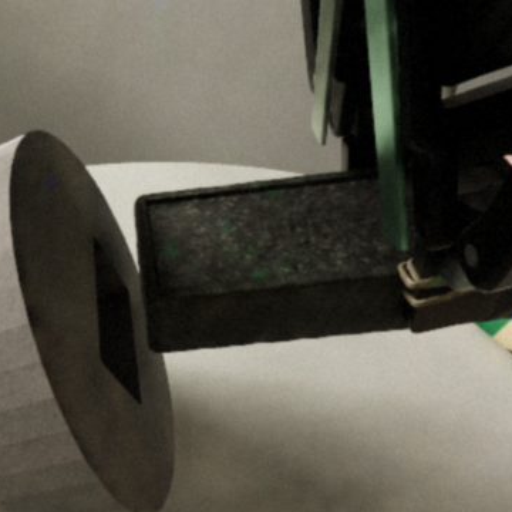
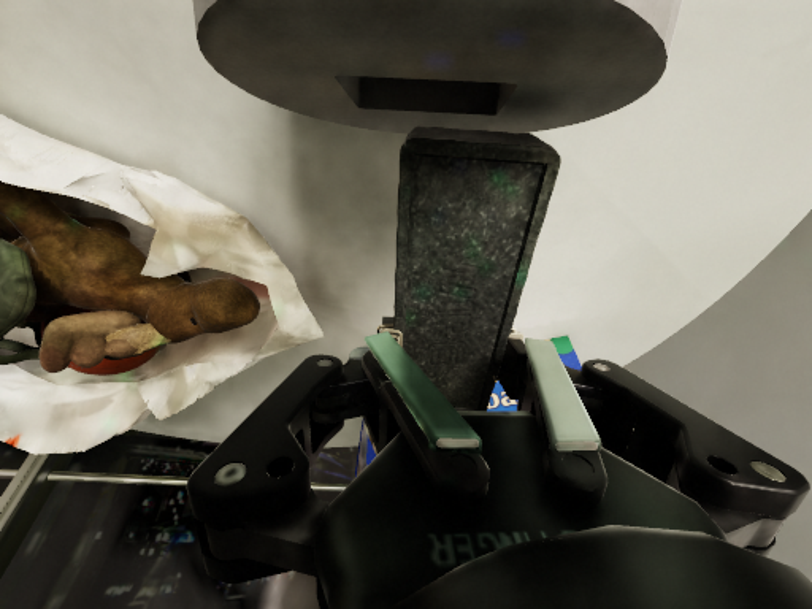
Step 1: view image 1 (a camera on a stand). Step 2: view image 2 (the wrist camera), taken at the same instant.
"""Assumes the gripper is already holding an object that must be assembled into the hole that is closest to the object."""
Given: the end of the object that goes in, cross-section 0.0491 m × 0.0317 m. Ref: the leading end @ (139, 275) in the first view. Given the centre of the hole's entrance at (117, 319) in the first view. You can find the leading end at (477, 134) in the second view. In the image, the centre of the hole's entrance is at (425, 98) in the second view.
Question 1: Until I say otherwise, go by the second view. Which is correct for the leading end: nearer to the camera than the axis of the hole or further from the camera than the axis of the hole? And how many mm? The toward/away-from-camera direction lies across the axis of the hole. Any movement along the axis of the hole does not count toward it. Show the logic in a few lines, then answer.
The second view: leading end at (477, 134), hole at (425, 98)
The first view: leading end at (139, 275), hole at (117, 319)
Let g be the gap along the axis, d the offset away from the second view's camera, and s the offset to the right in the second view
s ≈ 17.8 mm
In the second view it looks 9.3 mm out along the axis: 0.97 g + 0.26 d - 0.02 s = 9.3
In the first view it looks -12.6 mm across the axis (down is positive): 0.59 d - 0.81 s = -12.6
Solving: g = 9.1 mm, d = 3.1 mm
Answer: 3.1 mm further

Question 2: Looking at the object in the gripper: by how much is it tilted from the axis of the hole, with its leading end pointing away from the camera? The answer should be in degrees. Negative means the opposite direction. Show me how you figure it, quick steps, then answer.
If it were straight, the object would be seen about 80° from end-on
It's seen about 97° from end-on
Its rear end leans 97 - 80 = 17° further from the camera, so its leading end points nearer to the camera
Answer: -17

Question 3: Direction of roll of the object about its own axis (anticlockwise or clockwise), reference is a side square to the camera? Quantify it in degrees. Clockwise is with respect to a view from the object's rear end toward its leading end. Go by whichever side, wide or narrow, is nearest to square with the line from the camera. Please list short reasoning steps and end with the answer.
Across its leading end, its midline runs from (409, 129) to (547, 139)
Square to the camera, that would run from (410, 128) to (549, 140)
So it's rolled about 6° clockwise
Answer: 6 deg clockwise

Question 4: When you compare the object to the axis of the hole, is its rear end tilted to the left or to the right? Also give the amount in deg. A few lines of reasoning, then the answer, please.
Leading end at (477, 134)
50 mm back along its center line: (456, 268)
If it were straight, that would be at (460, 281)
The difference has a component of 2.8 px to the left
At about 2.55 px/mm, that's 2.8 / 2.55 = 1.1 mm
Its rear end leans asin(1.1 / 50) = 1° that way, so its leading end points to the right
Answer: 1 deg left

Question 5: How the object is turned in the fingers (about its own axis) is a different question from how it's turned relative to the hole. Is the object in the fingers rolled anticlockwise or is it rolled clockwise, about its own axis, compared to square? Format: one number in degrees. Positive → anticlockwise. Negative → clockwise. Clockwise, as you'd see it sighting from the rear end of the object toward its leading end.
8

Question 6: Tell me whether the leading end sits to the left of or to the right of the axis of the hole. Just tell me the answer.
Right

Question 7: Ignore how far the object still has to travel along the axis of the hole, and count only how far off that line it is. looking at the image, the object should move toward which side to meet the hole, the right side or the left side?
the left side
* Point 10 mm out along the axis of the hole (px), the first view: (145, 310)
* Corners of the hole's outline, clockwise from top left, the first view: (92, 232), (128, 290), (142, 407), (100, 361)
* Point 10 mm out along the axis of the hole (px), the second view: (423, 132)
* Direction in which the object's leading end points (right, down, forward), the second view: [0.05, -0.82, -0.57]
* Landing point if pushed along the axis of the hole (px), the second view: (481, 103)
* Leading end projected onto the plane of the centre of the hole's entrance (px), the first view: (116, 283)
